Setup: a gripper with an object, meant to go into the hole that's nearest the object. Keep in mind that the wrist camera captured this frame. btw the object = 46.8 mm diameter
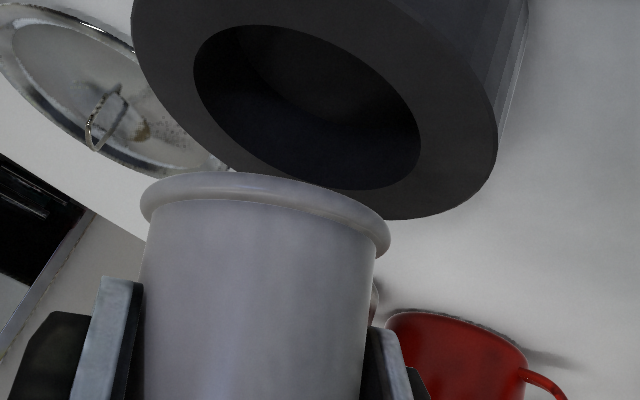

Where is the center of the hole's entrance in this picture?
[303, 121]
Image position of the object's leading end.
[269, 216]
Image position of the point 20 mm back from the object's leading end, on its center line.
[251, 322]
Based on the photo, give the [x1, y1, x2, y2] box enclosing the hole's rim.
[193, 25, 420, 190]
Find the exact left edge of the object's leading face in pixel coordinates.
[144, 192]
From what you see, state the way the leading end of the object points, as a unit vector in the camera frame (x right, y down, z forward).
[0.12, -0.93, 0.34]
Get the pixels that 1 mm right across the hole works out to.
4.8
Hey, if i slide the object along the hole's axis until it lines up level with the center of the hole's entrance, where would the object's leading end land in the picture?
[311, 127]
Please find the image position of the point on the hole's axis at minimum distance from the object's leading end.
[259, 211]
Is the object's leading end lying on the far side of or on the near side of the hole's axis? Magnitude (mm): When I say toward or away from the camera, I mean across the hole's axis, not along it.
0.6 mm to the far side
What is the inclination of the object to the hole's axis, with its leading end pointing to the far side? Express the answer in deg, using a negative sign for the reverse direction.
-4
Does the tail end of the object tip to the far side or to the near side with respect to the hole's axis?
far side
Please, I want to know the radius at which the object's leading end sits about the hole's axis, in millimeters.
2.2
